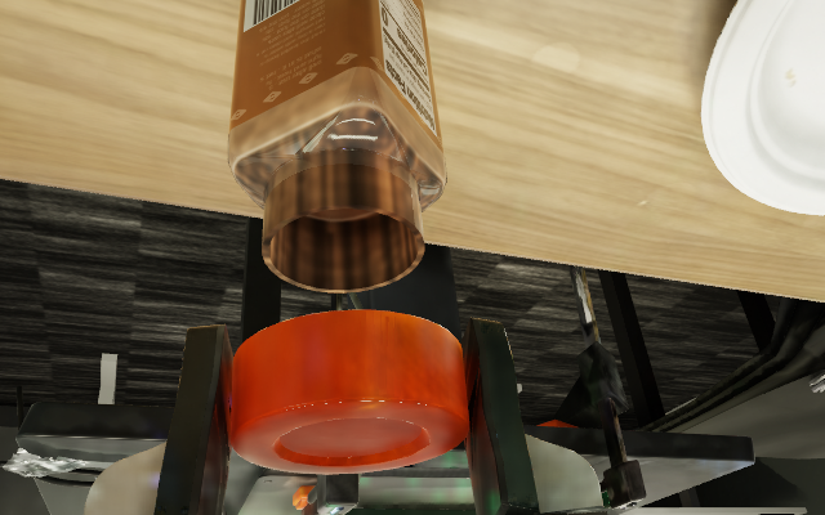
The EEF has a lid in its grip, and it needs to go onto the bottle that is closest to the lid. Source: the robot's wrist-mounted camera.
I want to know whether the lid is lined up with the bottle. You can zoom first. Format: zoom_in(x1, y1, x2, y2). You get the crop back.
zoom_in(130, 20, 620, 510)
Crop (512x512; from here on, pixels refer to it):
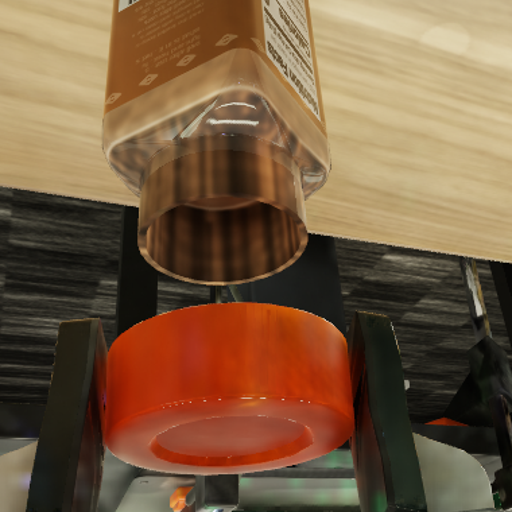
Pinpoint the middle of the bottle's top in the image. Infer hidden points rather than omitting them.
(223, 243)
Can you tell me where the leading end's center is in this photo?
(229, 357)
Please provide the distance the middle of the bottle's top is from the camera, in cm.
15.5 cm
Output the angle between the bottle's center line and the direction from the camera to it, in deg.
57°
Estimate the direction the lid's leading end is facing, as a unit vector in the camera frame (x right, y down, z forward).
[-0.08, -0.84, 0.53]
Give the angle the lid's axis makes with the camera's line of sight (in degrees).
66°
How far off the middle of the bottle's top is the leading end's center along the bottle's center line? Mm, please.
30.4 mm
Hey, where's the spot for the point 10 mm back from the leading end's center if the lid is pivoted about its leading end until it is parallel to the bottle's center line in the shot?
(231, 409)
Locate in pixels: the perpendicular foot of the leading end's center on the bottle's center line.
(228, 373)
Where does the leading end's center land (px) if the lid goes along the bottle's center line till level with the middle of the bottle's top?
(224, 223)
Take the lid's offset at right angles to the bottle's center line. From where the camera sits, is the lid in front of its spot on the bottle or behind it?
in front
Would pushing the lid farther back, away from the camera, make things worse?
No
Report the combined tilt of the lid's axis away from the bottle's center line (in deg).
0°
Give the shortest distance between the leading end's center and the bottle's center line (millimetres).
7.8 mm
